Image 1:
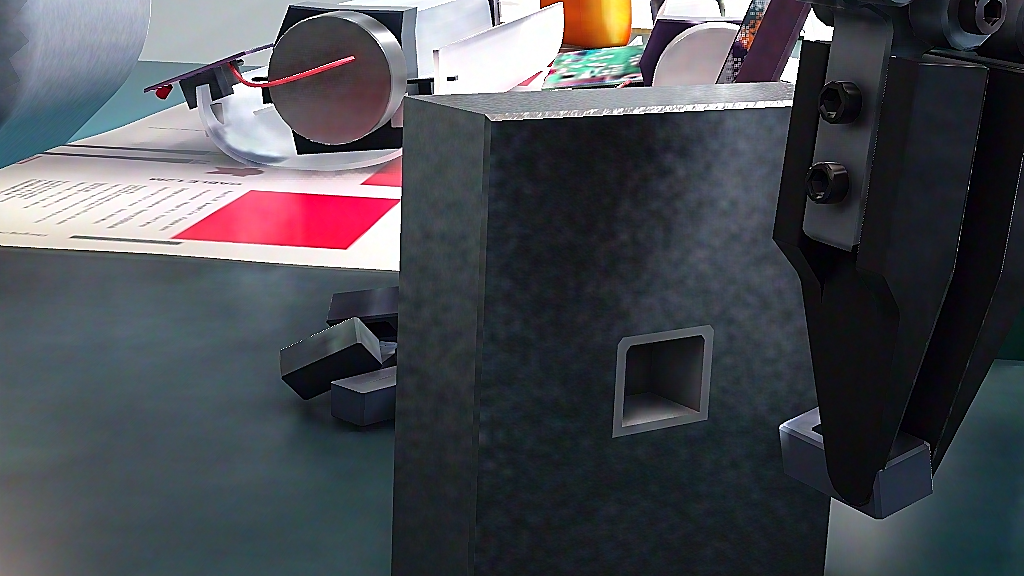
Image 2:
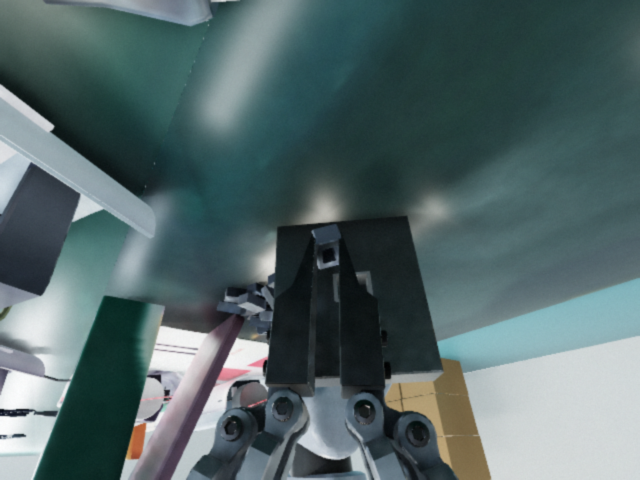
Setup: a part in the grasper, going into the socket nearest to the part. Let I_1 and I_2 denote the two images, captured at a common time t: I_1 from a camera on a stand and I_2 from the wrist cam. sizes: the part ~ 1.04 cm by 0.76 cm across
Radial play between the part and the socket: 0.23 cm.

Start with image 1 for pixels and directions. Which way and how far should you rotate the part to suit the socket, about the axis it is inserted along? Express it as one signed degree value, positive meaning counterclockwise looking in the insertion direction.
-14.2°
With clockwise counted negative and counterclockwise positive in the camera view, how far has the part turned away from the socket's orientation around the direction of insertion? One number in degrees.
+14.2°
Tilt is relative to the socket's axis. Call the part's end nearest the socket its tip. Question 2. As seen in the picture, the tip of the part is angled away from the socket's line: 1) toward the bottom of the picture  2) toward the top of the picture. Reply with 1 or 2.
2
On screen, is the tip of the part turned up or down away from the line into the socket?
up
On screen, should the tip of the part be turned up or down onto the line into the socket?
down
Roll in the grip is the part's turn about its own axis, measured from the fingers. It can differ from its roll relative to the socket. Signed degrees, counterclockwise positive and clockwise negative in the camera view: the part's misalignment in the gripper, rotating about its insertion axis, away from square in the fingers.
17.2°
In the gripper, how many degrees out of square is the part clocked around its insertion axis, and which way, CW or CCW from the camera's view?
17.2° CCW
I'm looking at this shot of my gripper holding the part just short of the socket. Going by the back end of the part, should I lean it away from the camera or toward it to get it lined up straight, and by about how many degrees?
Away from the camera, 2.4°
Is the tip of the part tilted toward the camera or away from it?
away
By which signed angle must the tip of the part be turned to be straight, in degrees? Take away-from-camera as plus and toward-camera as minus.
-2.4°
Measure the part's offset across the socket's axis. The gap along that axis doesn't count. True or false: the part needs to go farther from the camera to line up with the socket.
False
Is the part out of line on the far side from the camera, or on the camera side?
On the far side from the camera, 11 mm.
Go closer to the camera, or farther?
Closer.
